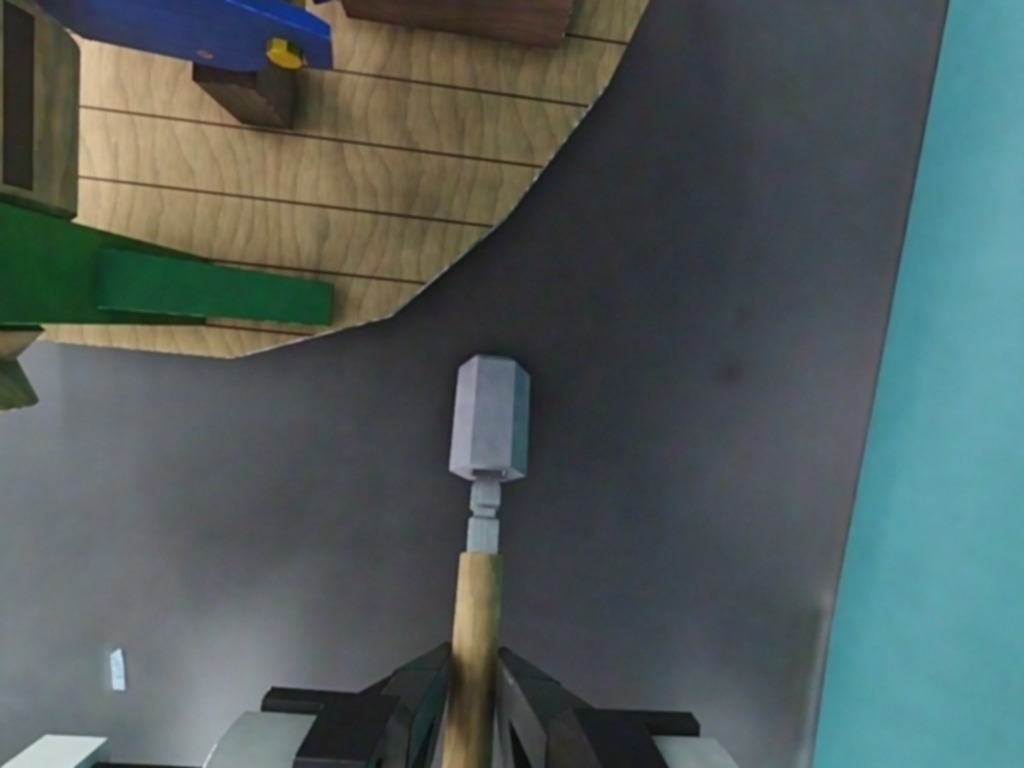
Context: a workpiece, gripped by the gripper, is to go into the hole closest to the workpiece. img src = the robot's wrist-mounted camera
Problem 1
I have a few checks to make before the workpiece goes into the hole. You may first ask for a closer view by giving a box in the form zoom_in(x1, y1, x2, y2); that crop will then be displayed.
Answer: zoom_in(430, 430, 590, 590)
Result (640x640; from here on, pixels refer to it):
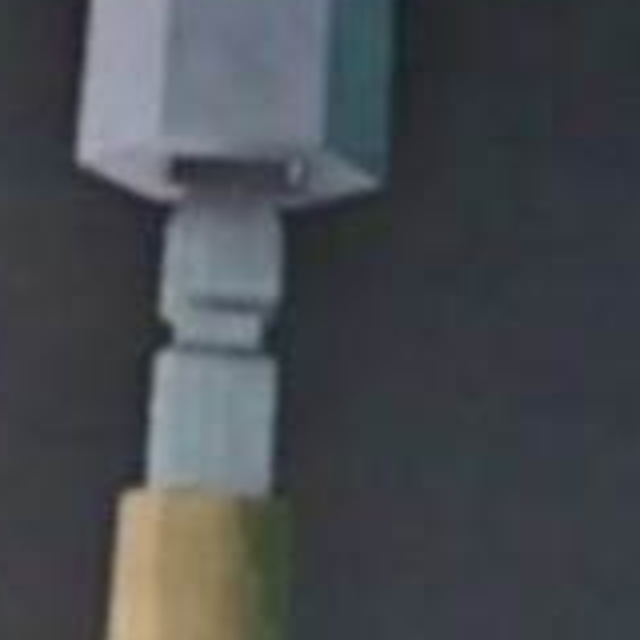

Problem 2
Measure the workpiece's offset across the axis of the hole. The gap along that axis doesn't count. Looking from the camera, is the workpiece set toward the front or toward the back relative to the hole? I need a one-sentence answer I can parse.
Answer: It is set toward the back.

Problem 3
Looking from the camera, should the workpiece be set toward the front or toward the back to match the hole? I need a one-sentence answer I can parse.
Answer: It should be set toward the front.

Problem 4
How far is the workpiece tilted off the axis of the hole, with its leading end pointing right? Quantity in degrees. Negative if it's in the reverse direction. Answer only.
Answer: 0

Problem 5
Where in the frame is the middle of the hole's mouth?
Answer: [232, 174]

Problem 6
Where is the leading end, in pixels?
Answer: [226, 199]

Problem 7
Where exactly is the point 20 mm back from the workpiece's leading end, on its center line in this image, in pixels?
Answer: [211, 428]

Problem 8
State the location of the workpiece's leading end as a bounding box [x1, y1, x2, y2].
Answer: [178, 183, 277, 215]

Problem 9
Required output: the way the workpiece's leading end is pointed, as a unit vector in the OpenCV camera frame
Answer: [0.04, -0.90, 0.44]

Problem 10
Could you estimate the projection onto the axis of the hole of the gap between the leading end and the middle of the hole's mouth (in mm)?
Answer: 2

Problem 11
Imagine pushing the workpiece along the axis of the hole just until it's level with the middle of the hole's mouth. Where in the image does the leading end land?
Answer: [227, 182]

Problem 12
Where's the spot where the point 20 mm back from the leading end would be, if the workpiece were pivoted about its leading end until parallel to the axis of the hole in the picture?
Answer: [211, 430]

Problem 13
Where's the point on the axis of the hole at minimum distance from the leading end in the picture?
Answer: [231, 191]
